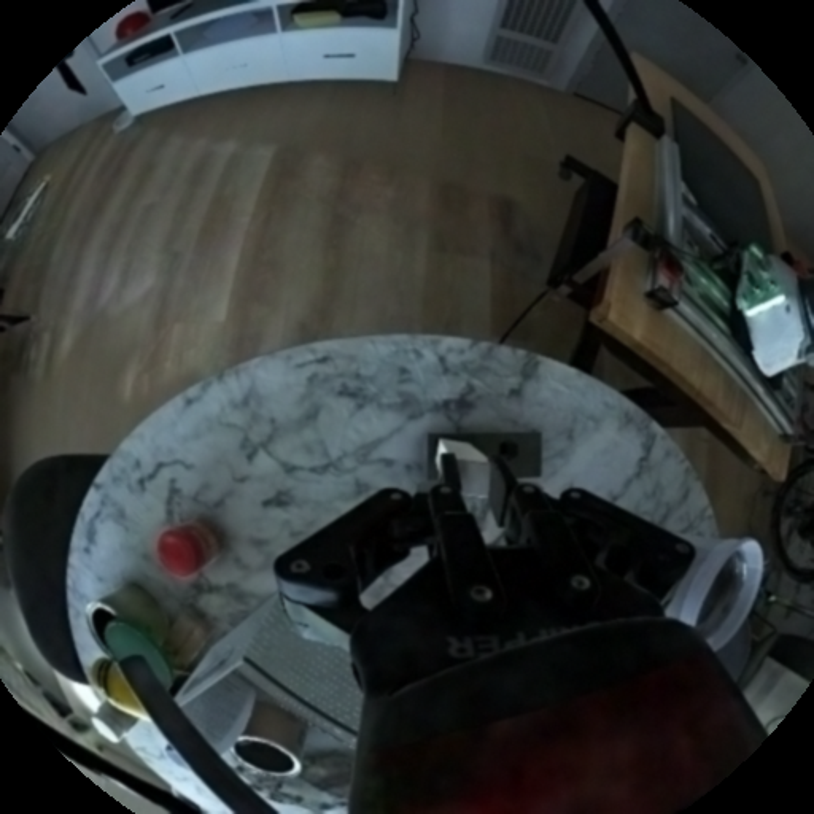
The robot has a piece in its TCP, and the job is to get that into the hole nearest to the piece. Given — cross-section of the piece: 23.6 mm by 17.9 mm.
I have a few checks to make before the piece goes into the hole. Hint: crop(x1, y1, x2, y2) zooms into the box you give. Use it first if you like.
crop(360, 360, 520, 520)
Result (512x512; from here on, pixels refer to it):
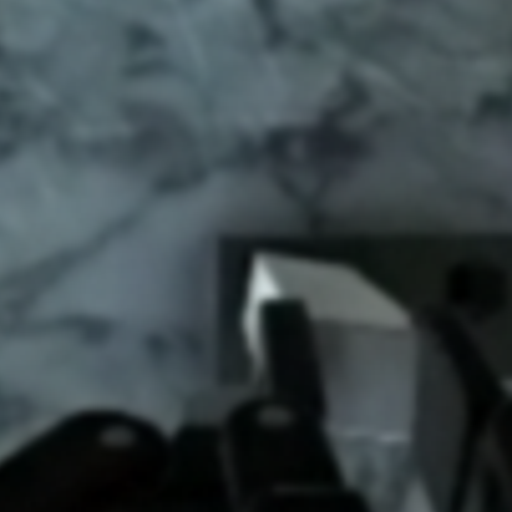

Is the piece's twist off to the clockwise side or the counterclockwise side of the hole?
clockwise

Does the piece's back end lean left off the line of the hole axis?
Yes

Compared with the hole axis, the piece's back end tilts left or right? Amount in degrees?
Left, 6°

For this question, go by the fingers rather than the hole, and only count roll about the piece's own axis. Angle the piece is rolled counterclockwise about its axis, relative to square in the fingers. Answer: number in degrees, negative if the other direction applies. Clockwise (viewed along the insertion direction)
-7

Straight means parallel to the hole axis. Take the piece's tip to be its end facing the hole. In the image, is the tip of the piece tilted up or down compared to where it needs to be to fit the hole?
up

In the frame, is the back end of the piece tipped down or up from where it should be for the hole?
down
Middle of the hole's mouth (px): (292, 293)
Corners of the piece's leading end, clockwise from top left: (255, 251), (351, 267), (338, 339), (242, 324)
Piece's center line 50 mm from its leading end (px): (322, 331)
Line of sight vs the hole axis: 12°
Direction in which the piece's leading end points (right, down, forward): [0.04, -0.01, 1.00]

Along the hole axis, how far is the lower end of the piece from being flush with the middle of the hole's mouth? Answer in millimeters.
Unclear when looking along the axis: probably 0 to 15 mm. A side view would settle it.
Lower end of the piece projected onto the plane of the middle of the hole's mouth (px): (292, 294)
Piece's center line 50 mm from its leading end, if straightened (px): (348, 310)
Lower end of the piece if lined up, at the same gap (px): (297, 294)
